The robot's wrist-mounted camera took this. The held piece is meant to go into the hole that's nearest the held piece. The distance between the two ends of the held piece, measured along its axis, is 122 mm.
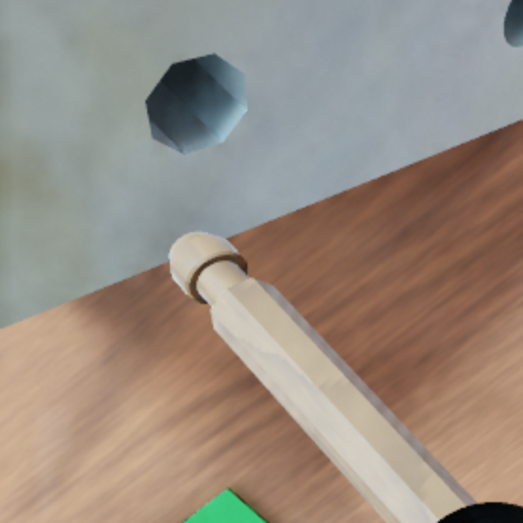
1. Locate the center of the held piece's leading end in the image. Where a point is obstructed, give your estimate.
[191, 250]
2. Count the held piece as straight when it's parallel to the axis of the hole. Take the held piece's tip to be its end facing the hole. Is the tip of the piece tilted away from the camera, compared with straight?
Yes
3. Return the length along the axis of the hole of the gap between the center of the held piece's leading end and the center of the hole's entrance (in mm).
17.1 mm
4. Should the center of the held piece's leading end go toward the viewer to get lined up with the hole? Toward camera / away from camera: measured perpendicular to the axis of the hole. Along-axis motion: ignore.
No
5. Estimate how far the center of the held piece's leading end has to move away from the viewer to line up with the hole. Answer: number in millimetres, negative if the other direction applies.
2.2
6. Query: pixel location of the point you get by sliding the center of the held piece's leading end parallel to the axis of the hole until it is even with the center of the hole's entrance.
[107, 164]
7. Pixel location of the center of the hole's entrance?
[199, 105]
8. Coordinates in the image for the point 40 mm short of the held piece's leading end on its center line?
[390, 467]
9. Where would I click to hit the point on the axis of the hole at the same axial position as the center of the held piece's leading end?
[282, 187]
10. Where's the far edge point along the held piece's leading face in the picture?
[208, 263]
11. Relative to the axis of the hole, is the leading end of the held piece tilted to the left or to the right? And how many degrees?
Right, 1.1 degrees
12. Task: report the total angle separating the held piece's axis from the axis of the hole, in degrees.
5.9 degrees
